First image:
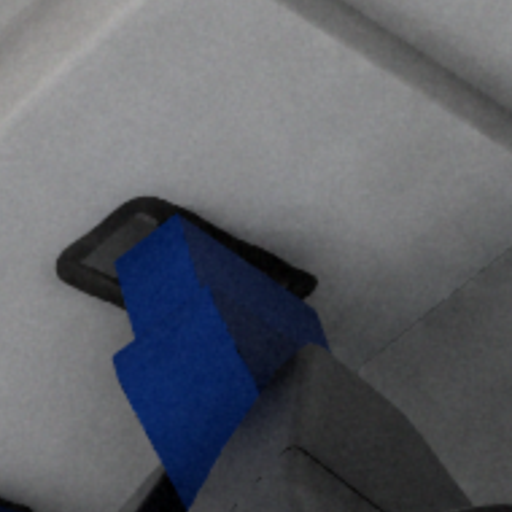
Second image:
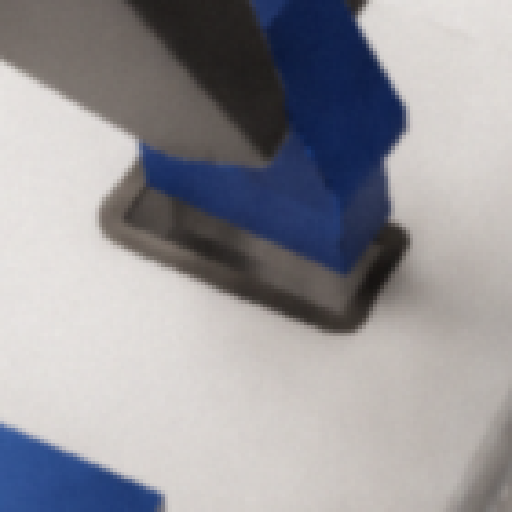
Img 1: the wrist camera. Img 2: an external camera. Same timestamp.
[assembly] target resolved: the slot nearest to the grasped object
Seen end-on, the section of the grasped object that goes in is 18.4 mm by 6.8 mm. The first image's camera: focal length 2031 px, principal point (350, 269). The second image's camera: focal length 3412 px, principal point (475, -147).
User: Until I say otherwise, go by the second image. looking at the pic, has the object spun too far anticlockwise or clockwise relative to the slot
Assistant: clockwise
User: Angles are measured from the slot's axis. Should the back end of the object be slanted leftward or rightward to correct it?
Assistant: It should be slanted rightward.
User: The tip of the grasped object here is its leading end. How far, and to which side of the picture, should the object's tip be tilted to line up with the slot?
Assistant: 4° to the left
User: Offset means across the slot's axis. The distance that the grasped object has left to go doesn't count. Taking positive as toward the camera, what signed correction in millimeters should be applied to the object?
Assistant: +1 mm
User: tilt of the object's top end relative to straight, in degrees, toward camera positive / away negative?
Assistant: -3°
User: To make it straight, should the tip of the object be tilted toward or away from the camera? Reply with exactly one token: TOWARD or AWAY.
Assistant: AWAY
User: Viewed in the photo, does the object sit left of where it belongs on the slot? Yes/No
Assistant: No
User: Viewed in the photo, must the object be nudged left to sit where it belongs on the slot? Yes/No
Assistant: Yes
